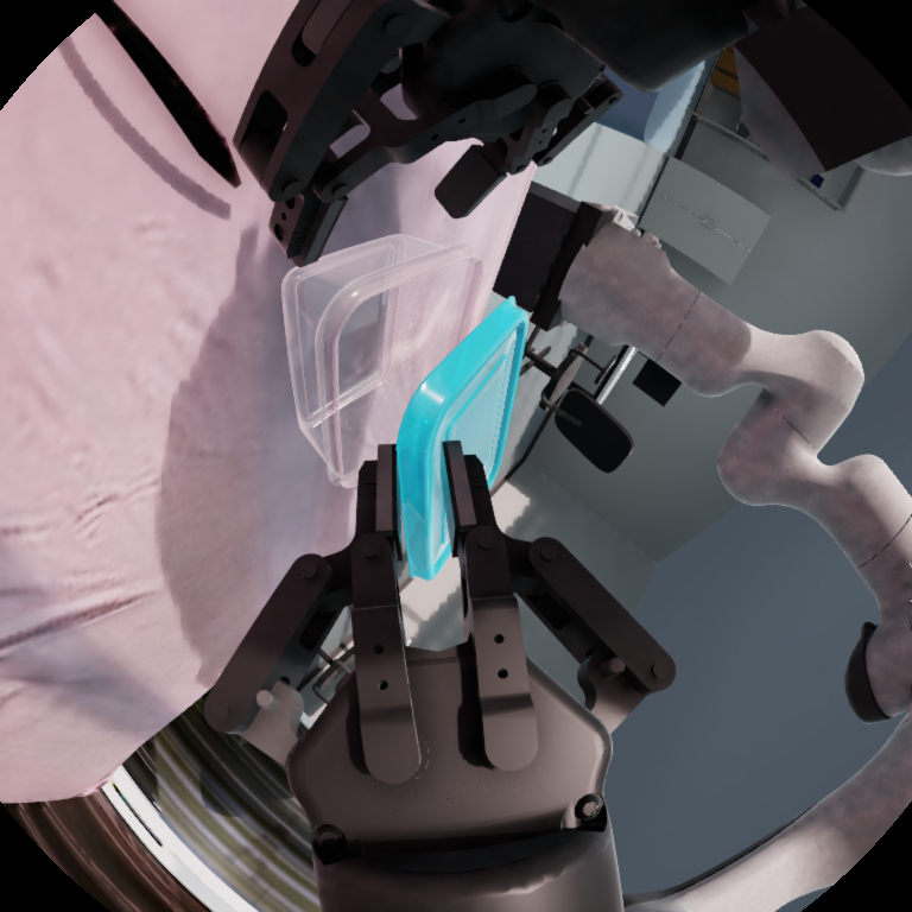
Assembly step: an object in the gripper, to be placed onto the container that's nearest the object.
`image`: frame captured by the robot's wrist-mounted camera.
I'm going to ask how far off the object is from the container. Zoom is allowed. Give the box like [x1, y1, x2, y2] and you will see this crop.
[90, 70, 650, 630]
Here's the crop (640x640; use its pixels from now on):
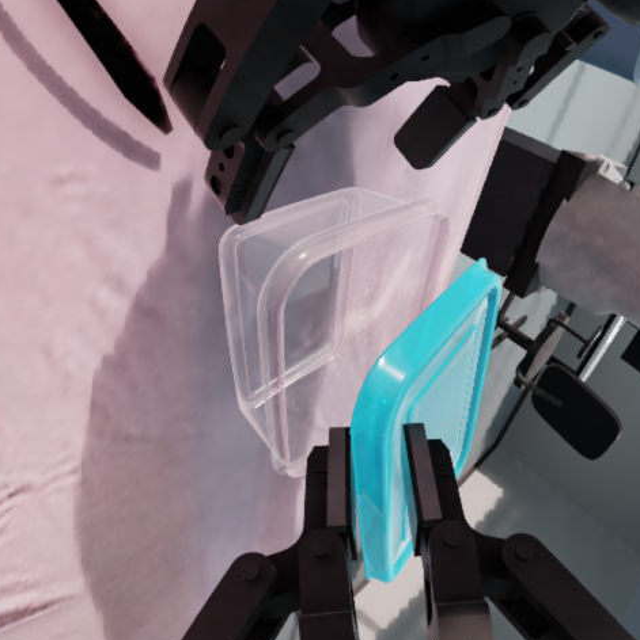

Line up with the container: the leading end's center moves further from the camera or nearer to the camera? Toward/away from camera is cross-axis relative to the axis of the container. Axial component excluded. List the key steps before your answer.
Leading end at [422, 435], container at [364, 355]
Gap along the axis ≈ 43.1 mm
Pushed straight on, it lands at [355, 383]
Its miss has a component of 10.6 px further from the camera
Scale that way ≈ 0.9 px/mm
Offset = 10.6 / 0.9 = 11.8 mm
Answer: Nearer
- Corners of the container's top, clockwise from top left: [277, 272], [459, 203], [406, 396], [288, 490]
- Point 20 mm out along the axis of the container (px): [396, 378]
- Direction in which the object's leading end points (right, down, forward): [-0.88, -0.38, 0.27]
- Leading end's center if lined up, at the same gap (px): [435, 408]
